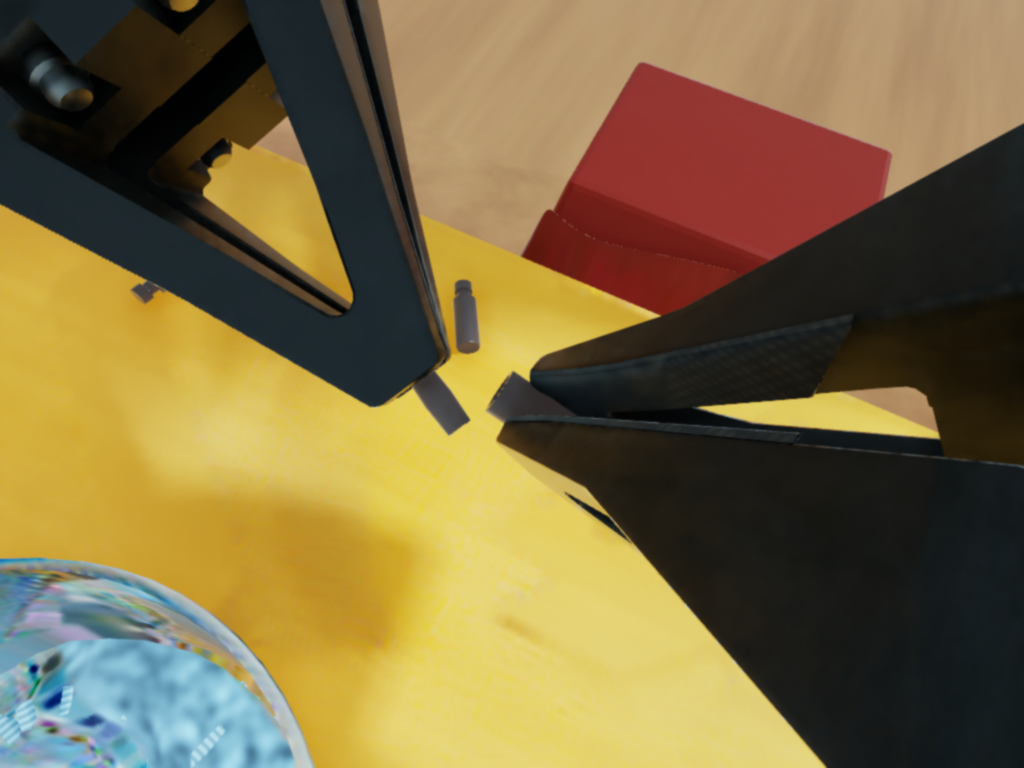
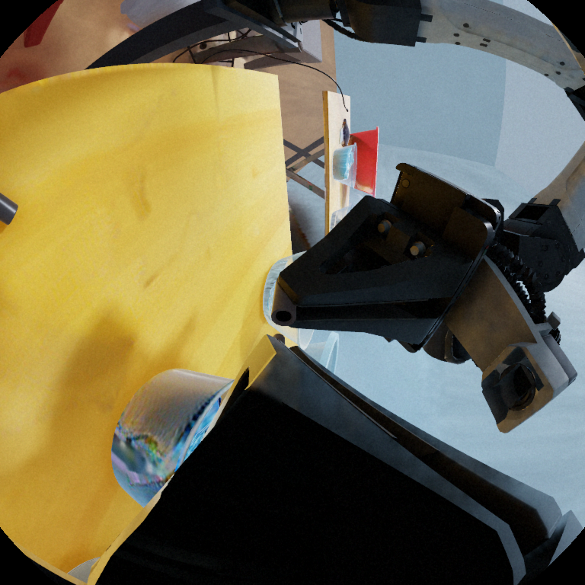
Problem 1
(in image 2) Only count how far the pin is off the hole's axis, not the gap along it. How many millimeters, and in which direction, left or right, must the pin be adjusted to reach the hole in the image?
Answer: 0.9 mm, right
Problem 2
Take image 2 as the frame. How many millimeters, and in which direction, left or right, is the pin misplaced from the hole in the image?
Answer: 0.9 mm, left
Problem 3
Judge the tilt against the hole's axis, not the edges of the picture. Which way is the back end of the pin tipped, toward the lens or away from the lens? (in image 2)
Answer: Toward the lens
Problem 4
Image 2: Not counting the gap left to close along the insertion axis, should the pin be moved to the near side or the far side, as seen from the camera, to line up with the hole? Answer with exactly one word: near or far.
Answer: near
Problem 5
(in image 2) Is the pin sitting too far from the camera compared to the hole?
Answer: Yes
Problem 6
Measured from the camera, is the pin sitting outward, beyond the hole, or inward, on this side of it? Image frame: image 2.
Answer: Outward
